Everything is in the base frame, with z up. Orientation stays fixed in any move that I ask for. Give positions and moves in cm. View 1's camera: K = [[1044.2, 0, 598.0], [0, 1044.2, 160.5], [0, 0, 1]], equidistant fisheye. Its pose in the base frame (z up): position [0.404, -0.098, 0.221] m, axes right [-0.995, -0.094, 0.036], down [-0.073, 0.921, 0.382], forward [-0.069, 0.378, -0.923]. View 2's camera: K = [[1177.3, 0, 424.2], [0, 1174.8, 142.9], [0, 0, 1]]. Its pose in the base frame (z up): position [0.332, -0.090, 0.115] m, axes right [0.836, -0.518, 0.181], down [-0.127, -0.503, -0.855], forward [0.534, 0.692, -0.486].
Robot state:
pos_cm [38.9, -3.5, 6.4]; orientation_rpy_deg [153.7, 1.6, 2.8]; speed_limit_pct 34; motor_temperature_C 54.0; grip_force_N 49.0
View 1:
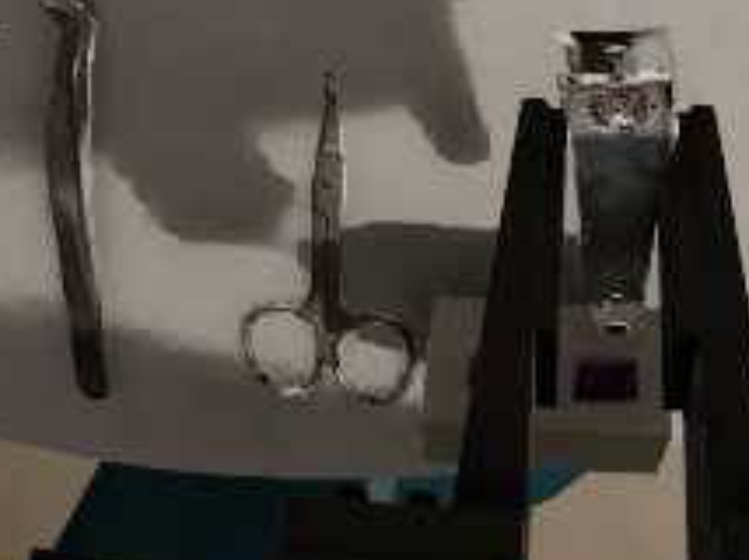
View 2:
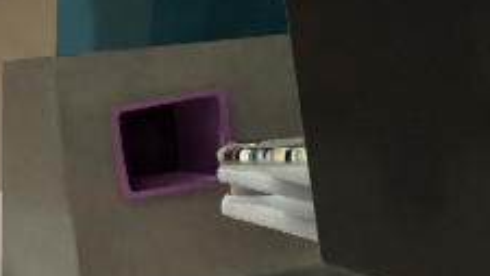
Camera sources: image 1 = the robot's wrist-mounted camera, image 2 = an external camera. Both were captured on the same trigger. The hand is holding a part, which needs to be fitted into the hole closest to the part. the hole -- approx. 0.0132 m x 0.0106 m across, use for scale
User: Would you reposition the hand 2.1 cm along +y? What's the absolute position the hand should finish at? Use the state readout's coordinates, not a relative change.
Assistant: [38.9, -1.4, 6.4]
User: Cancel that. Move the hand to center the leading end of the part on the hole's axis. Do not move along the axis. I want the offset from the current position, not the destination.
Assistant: [0.0, 0.1, 0.2]
